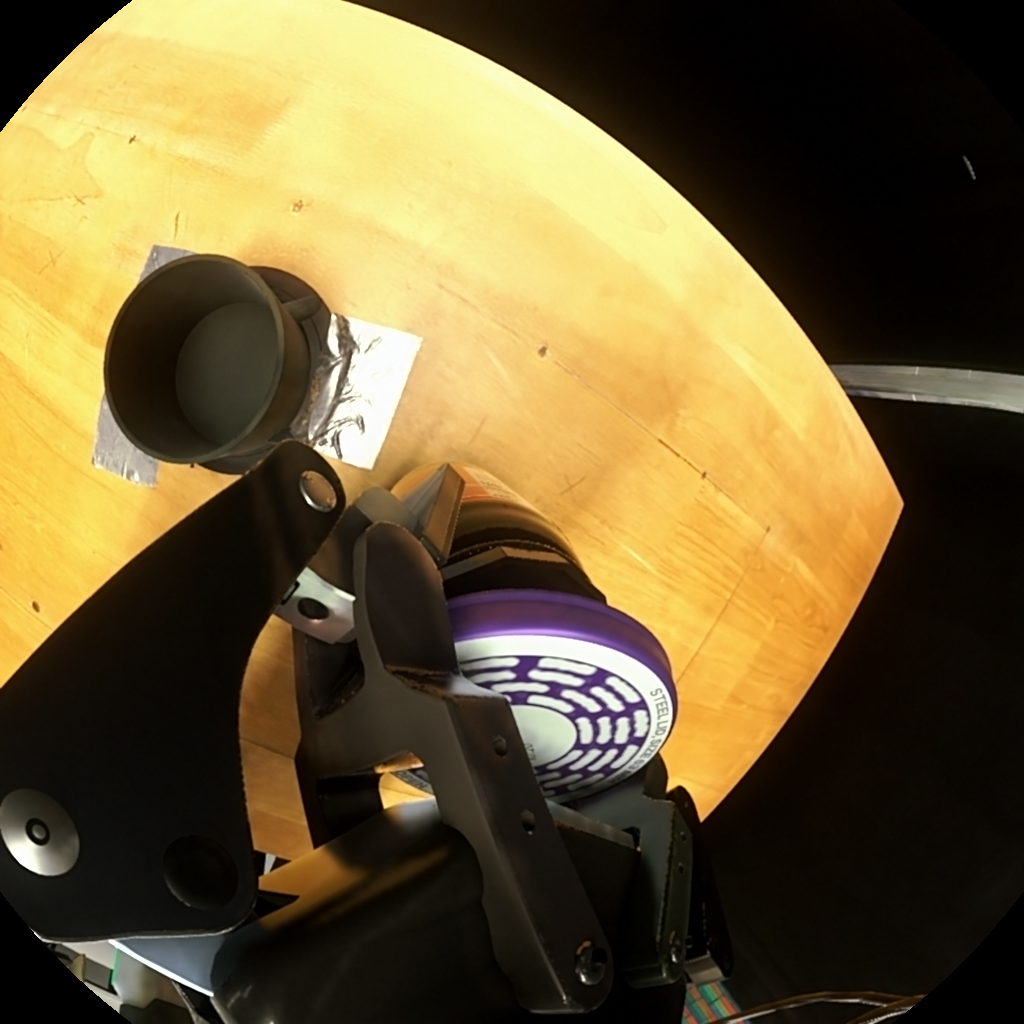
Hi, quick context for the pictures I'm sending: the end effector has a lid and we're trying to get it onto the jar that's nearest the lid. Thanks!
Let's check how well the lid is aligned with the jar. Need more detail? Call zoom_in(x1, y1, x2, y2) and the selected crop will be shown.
zoom_in(250, 440, 730, 920)
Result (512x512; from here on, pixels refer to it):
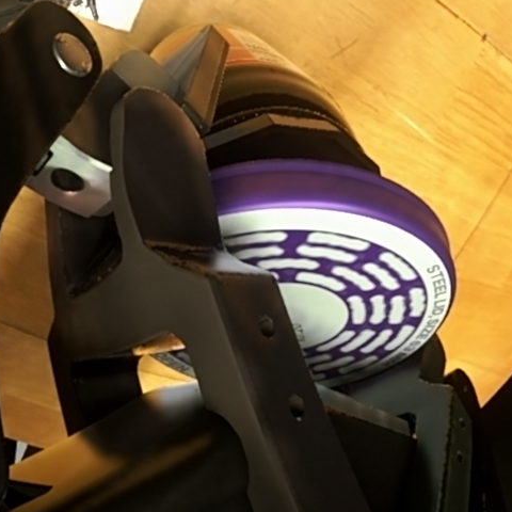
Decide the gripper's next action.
Tilt the lid's back end 18° to the right and 7° toward the viewer, pivoting on its leading end. Shift the lid 3.7 mm to the right and 5.2 mm away from the viewer. Then guide it straight on.
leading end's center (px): (283, 289)
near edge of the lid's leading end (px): (214, 166)
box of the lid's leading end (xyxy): [114, 156, 449, 364]
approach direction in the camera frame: [-0.27, -0.25, 0.93]
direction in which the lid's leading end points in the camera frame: [-0.02, -0.46, 0.89]
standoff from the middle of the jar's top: 22.6 mm
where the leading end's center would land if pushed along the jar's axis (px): (256, 229)
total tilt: 19°
